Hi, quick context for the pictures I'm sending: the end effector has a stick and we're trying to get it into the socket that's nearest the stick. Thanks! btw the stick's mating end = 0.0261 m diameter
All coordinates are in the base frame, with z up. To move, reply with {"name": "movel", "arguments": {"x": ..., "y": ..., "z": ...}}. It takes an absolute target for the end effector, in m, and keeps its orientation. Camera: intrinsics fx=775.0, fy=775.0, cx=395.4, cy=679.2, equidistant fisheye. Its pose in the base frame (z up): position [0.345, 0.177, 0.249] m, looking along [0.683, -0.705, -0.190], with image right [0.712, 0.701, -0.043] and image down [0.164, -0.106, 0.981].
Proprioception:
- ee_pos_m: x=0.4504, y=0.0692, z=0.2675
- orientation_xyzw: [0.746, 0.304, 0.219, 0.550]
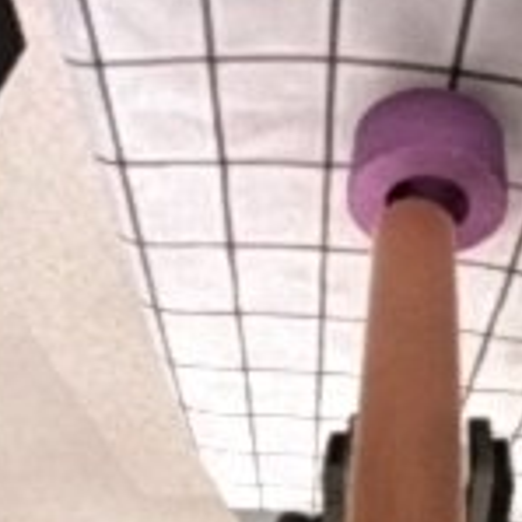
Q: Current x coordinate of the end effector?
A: 0.4504 m
